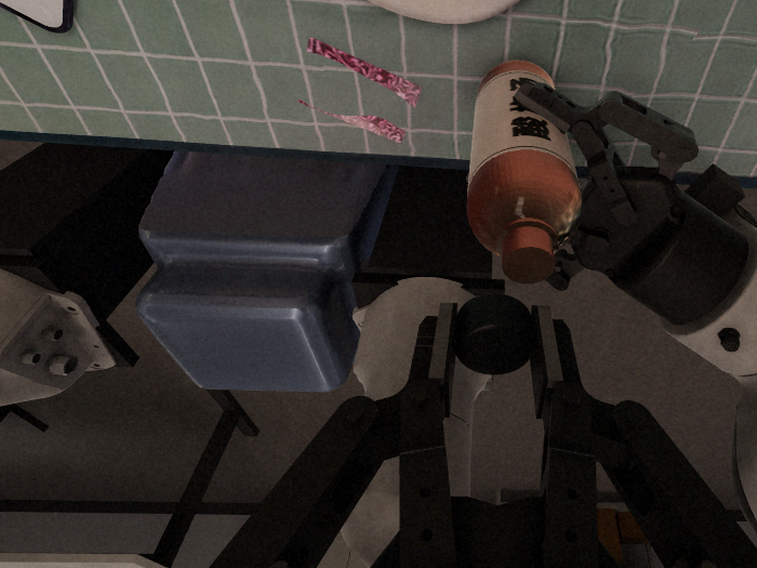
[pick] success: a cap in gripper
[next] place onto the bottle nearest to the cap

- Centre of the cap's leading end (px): [494, 320]
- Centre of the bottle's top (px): [528, 266]
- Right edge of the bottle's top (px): [555, 265]
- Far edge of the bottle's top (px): [528, 284]
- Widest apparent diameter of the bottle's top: 53 px
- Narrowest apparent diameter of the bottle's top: 37 px
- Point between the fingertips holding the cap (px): [494, 331]
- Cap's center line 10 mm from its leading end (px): [494, 339]
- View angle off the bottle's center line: 47°
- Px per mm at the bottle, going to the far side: 1.5
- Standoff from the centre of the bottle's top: 31.3 mm
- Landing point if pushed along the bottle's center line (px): [494, 265]
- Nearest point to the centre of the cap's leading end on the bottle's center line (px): [532, 321]
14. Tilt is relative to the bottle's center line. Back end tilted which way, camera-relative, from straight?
Toward the camera.
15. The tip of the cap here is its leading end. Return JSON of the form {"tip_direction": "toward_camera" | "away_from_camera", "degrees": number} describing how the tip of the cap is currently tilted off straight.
{"tip_direction": "away_from_camera", "degrees": 7}
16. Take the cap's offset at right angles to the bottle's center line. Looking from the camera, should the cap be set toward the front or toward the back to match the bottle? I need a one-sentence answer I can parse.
It should be set toward the back.
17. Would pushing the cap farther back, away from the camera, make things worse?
No
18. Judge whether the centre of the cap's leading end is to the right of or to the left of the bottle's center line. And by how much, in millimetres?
15.9 mm left
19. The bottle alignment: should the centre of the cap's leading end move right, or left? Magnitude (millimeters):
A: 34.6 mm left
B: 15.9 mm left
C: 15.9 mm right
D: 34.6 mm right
C
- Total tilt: 7°
